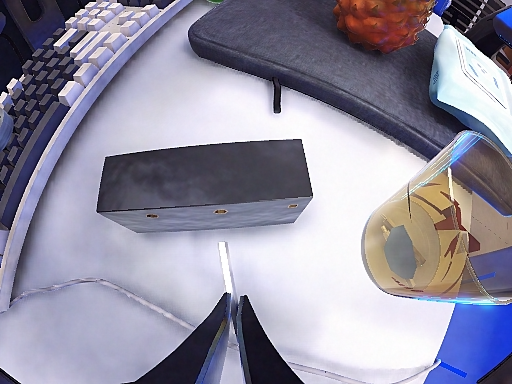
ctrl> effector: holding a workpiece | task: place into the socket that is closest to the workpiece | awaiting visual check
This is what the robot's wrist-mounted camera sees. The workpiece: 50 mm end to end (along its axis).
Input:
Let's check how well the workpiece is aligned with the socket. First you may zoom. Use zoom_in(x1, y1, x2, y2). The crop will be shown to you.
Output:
zoom_in(180, 190, 300, 310)
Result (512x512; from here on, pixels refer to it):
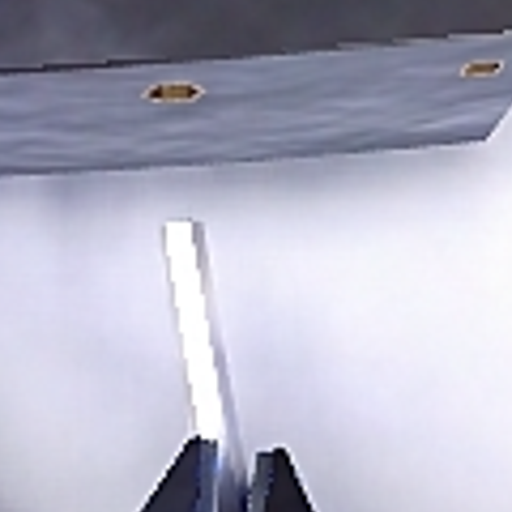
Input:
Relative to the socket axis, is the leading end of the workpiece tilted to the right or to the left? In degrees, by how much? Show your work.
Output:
Leading end at [179, 225]
30 mm back along its center line: [224, 481]
If it were straight, that would be at [198, 483]
The difference has a component of 25.9 px to the right
At about 8.99 px/mm, that's 25.9 / 8.99 = 2.9 mm
Its rear end leans asin(2.9 / 30) = 6° that way, so its leading end points to the left
=> Left, 6°
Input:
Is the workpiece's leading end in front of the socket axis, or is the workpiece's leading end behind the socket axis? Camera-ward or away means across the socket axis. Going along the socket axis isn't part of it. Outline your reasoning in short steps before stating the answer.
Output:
Leading end at [179, 225], socket at [173, 92]
Gap along the axis ≈ 14.1 mm
Pushed straight in, it lands at [173, 108]
Its miss has a component of 15.3 px away from the viewer
Scale that way ≈ 2.43 px/mm
Offset = 15.3 / 2.43 = 6.3 mm
=> Behind
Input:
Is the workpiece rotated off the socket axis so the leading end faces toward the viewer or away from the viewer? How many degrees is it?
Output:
Away, 3°
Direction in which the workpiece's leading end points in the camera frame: [-0.19, -0.90, 0.39]
